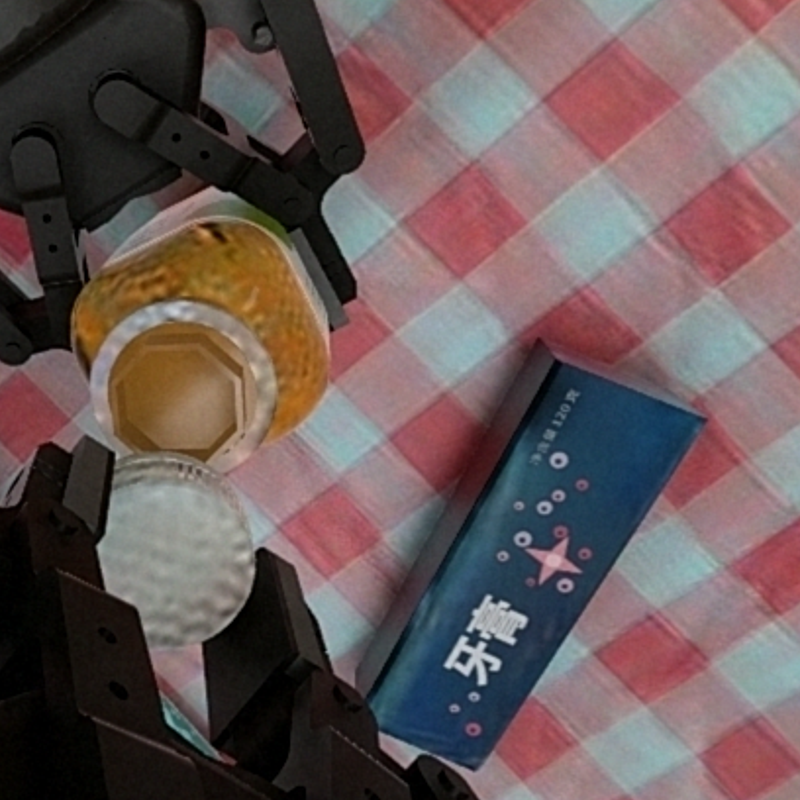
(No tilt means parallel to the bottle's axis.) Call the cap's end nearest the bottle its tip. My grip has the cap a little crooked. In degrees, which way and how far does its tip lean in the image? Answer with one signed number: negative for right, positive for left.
8°

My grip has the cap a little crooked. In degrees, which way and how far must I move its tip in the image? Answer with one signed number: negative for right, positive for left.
-8°

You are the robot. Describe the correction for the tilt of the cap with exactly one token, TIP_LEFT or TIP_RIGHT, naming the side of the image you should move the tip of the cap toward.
TIP_RIGHT

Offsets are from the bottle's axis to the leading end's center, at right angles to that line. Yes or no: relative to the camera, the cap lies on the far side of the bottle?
Yes

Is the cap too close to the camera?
No.
